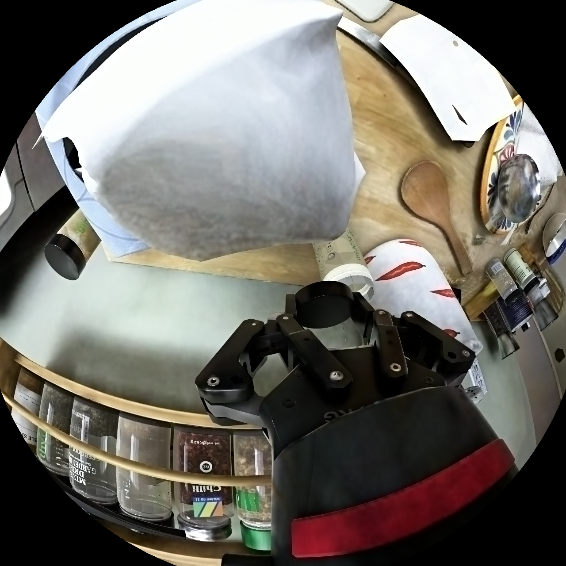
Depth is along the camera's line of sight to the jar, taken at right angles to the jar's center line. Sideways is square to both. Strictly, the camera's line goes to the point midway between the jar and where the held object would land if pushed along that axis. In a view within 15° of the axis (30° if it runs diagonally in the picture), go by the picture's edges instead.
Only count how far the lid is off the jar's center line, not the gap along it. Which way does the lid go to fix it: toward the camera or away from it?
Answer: Away from the camera, 15.0 mm.

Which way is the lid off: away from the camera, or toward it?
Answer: toward

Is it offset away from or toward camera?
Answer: Toward

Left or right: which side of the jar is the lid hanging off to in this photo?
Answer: left
